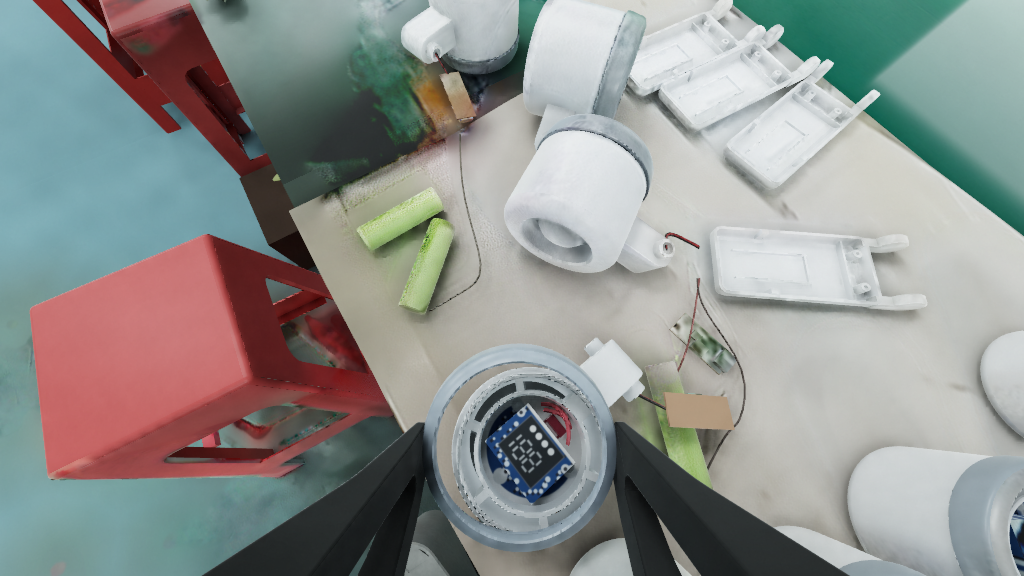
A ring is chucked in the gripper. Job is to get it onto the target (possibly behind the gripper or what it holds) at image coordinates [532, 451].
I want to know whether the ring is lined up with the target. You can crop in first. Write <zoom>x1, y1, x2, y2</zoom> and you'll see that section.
<zoom>360, 266, 670, 576</zoom>
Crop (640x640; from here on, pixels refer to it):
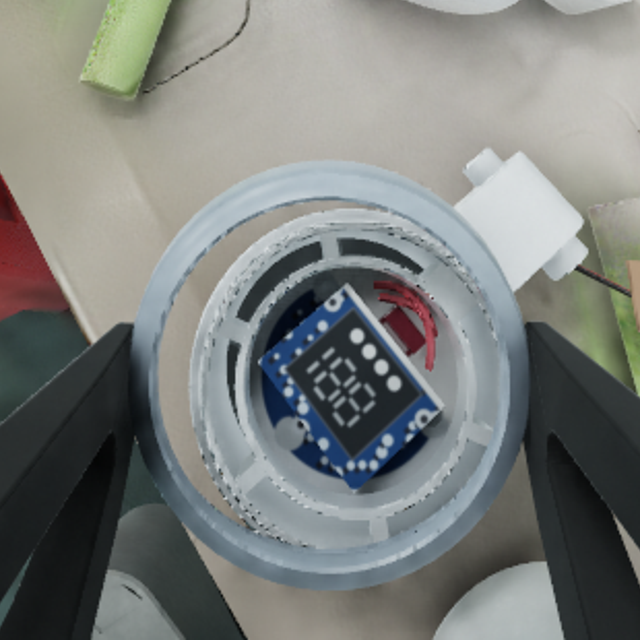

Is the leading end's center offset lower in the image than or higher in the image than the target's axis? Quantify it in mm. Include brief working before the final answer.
Leading end at (328, 354), target at (355, 381)
Gap along the axis ≈ 8.8 mm
Pushed straight on, it lands at (326, 349)
Its miss has a component of 32.0 px up in the image
Scale that way ≈ 6.54 px/mm
Offset = 32.0 / 6.54 = 4.9 mm
Answer: 4.9 mm higher

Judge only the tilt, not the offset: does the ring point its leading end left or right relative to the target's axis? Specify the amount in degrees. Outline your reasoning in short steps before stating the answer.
Leading end at (328, 354)
10 mm back along its center line: (328, 376)
If it were straight, that would be at (329, 359)
The difference has a component of 0.8 px left
At about 7.01 px/mm, that's 0.8 / 7.01 = 0.1 mm
Its tail end leans asin(0.1 / 10) = 1° that way, so its leading end points right
Answer: 1° right

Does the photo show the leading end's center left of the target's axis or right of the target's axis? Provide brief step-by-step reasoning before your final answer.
Leading end at (328, 354), target at (355, 381)
Gap along the axis ≈ 8.8 mm
Pushed straight on, it lands at (326, 349)
Its miss has a component of 28.6 px left
Scale that way ≈ 6.01 px/mm
Offset = 28.6 / 6.01 = 4.8 mm
Answer: left

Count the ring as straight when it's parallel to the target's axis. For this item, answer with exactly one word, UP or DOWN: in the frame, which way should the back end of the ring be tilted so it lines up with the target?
UP

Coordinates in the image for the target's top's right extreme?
(512, 381)

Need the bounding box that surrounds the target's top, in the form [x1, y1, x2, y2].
[201, 222, 512, 562]

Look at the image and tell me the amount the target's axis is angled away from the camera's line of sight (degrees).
7

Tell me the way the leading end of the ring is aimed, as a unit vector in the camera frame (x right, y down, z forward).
[0.01, 0.11, 0.99]
